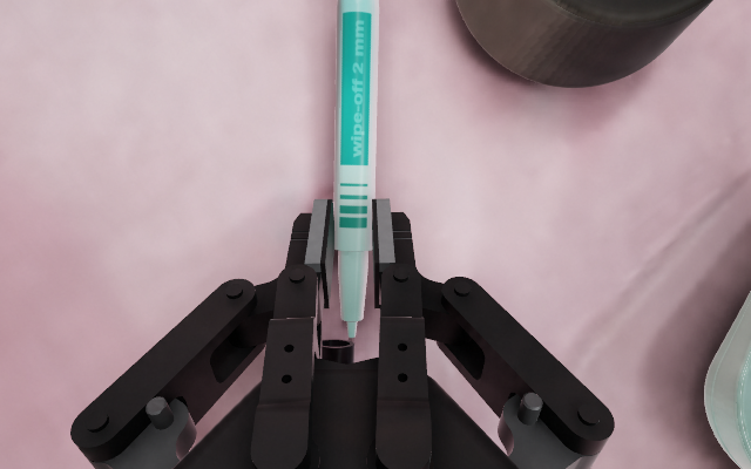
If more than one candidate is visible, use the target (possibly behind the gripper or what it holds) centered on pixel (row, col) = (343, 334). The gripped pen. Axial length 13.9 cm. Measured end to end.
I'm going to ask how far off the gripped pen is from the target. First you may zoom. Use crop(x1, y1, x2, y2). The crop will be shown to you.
crop(310, 260, 430, 380)
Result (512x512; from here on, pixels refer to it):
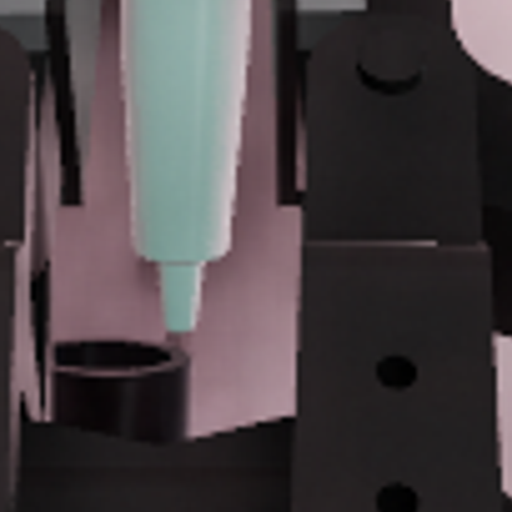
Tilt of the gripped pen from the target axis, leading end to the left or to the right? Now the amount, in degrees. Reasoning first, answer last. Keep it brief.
Leading end at (179, 330)
20 mm back along its center line: (183, 126)
If it were straight, that would be at (186, 122)
The difference has a component of 2.8 px to the left
At about 10.48 px/mm, that's 2.8 / 10.48 = 0.3 mm
Its rear end leans asin(0.3 / 20) = 1° that way, so its leading end points to the right
Answer: 1 deg right
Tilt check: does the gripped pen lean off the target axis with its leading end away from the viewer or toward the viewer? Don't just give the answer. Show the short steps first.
If it were straight, the gripped pen would be seen about 78° from end-on
It's seen about 72° from end-on
Its rear end leans 78 - 72 = 6° toward the viewer, so its leading end points away from the viewer
Answer: away
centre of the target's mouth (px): (106, 355)
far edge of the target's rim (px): (108, 341)
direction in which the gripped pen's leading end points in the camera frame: [-0.02, 0.99, 0.11]
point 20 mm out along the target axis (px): (113, 142)
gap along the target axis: 1.5 mm
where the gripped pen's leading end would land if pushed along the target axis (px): (179, 345)
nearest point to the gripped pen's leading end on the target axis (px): (107, 340)
